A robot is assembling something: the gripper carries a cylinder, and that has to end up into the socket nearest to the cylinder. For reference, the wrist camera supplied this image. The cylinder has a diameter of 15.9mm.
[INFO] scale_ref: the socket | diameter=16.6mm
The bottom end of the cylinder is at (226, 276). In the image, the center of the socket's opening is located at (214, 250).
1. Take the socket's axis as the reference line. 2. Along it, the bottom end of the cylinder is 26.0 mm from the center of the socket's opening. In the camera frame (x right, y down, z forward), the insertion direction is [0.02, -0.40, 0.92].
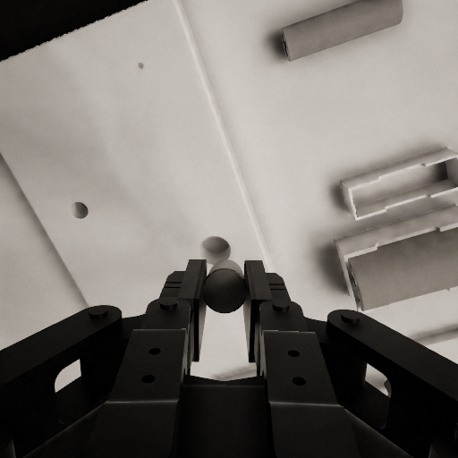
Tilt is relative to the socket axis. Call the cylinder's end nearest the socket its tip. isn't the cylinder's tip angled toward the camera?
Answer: no

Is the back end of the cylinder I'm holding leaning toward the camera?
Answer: Yes.

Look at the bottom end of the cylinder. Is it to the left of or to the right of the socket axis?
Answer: right

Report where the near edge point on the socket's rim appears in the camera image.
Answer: (215, 236)

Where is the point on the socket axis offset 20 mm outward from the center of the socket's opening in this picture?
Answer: (212, 269)

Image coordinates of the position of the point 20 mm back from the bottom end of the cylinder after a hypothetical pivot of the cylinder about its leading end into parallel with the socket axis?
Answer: (224, 300)

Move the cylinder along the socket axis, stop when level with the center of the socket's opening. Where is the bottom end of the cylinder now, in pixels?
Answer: (227, 251)
